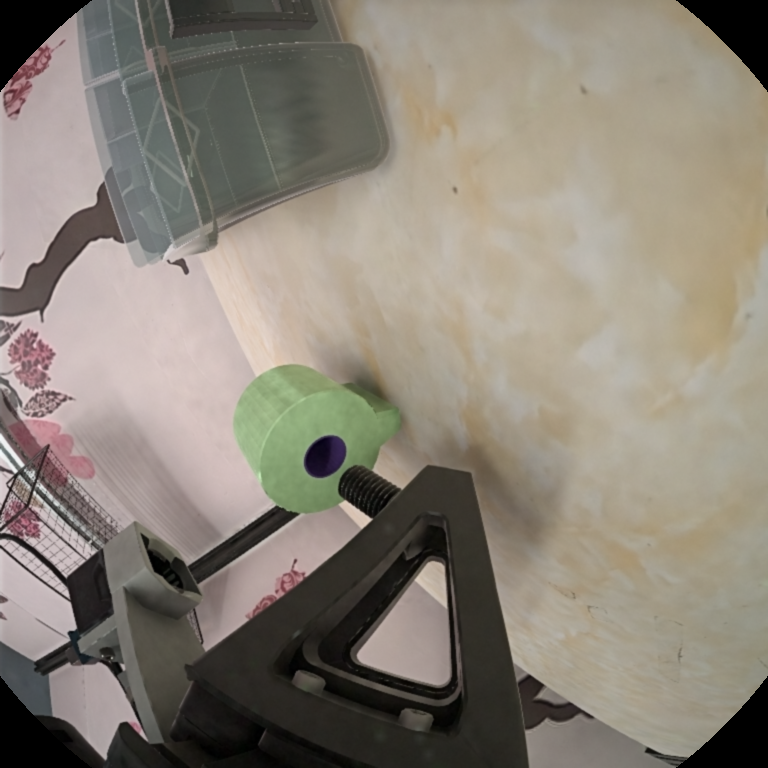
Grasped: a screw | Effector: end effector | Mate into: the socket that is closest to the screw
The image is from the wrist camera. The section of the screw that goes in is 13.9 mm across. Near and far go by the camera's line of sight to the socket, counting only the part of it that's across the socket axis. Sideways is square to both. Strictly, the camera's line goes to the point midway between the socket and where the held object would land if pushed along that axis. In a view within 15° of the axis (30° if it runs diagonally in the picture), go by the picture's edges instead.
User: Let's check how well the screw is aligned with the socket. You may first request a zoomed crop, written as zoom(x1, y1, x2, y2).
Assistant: zoom(270, 390, 480, 600)
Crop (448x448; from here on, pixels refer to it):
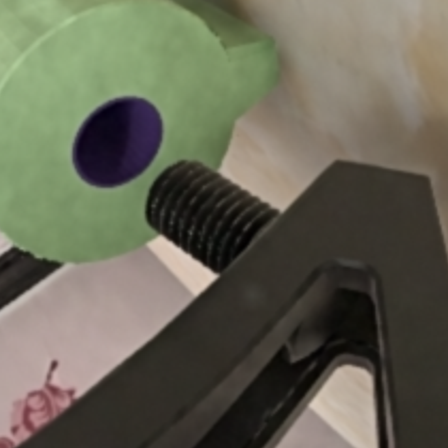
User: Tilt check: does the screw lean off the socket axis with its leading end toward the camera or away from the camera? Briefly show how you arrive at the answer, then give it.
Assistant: If it were straight, the screw would be seen about 47° from end-on
It's seen about 58° from end-on
Its tail end leans 58 - 47 = 11° away from the camera, so its leading end points toward the camera
Answer: Toward
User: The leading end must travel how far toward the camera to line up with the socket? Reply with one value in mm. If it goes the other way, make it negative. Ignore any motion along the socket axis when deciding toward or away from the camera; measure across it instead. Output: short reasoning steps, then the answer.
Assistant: Leading end at [169, 192], socket at [119, 143]
Gap along the axis ≈ 12.3 mm
Pushed straight in, it lands at [133, 158]
Its miss has a component of 20.3 px away from the camera
Scale that way ≈ 4.22 px/mm
Offset = 20.3 / 4.22 = 4.8 mm
Answer: +4.8
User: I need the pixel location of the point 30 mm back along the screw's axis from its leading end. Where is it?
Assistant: [315, 287]
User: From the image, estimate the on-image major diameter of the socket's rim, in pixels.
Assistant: 93 px
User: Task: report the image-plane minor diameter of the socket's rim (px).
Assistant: 71 px
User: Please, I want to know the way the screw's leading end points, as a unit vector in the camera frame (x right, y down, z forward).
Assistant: [-0.76, -0.33, 0.57]
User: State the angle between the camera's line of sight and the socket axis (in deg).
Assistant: 41°
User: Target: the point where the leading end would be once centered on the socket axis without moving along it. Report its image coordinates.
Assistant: [155, 178]
